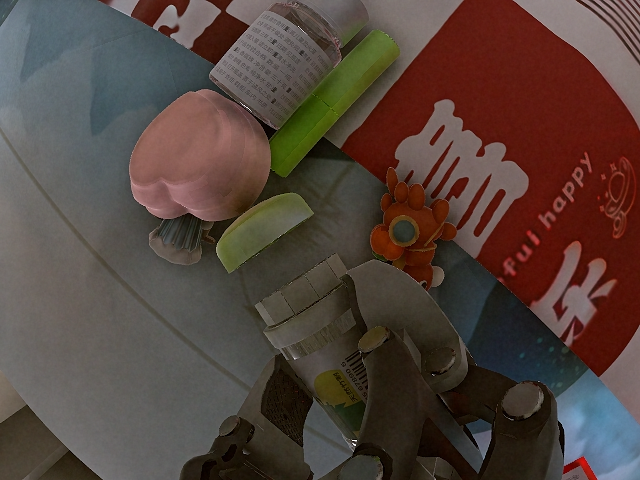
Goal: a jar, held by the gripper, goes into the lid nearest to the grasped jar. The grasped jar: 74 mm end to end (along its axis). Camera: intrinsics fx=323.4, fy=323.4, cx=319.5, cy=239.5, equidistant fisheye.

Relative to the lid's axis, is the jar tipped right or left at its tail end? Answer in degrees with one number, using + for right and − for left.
-2
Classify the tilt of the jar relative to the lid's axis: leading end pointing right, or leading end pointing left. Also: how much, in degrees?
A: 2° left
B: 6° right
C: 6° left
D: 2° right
D
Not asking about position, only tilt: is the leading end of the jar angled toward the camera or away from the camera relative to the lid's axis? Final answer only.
Away
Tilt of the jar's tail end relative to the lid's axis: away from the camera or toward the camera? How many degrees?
Toward, 5°
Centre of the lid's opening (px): (271, 243)
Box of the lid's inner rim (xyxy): [233, 217, 309, 270]
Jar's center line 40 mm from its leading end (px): (352, 362)
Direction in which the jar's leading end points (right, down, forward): [-0.55, -0.84, 0.04]
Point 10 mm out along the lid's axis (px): (285, 263)
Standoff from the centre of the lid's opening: 16 mm
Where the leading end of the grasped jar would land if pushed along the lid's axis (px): (270, 243)
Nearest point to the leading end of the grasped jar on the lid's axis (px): (294, 275)
